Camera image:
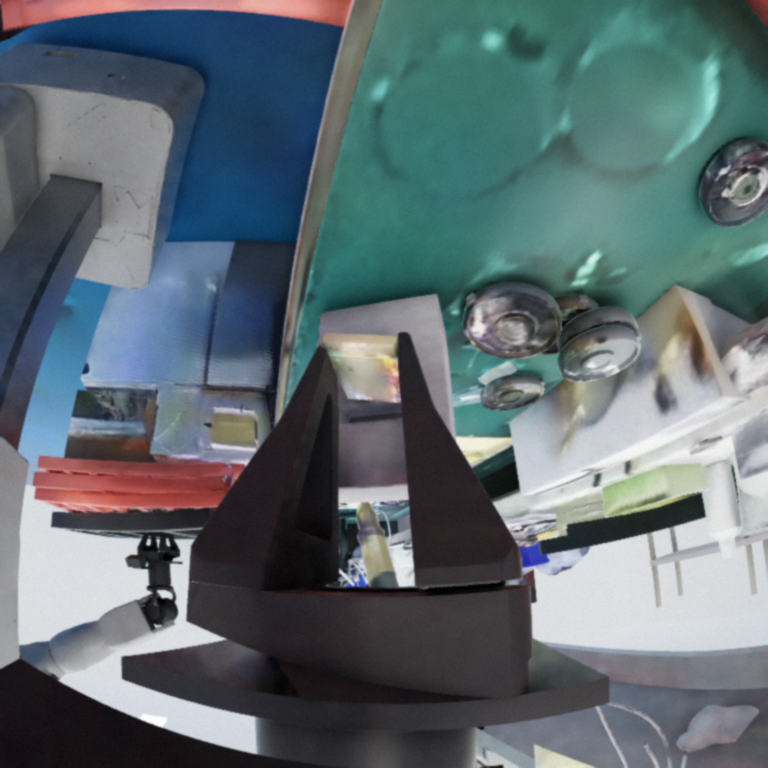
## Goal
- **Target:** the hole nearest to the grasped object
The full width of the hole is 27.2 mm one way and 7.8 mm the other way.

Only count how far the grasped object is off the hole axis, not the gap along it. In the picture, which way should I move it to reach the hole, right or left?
left
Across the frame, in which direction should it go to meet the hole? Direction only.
left
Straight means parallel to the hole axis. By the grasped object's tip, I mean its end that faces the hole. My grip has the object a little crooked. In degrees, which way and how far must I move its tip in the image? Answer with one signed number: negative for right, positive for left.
-3°
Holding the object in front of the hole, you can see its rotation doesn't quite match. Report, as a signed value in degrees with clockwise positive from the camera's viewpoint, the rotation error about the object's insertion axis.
+11 degrees
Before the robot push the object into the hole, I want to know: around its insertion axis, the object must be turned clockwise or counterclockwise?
Counterclockwise
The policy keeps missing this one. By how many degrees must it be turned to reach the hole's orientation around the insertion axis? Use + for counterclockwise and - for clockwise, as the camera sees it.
11°
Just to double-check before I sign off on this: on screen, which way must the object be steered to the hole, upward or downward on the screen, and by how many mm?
Downward, 3 mm
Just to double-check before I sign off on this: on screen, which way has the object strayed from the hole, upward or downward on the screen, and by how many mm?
Upward, 3 mm
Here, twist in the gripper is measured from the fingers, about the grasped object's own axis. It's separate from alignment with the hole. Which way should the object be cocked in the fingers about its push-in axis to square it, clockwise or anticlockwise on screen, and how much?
anticlockwise, 12°
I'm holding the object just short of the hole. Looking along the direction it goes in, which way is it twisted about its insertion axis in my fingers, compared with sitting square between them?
Clockwise
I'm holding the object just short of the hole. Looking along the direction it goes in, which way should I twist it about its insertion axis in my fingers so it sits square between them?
Counterclockwise
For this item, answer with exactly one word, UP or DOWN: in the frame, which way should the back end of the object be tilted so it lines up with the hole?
DOWN
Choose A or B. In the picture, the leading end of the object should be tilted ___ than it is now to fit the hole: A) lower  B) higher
B
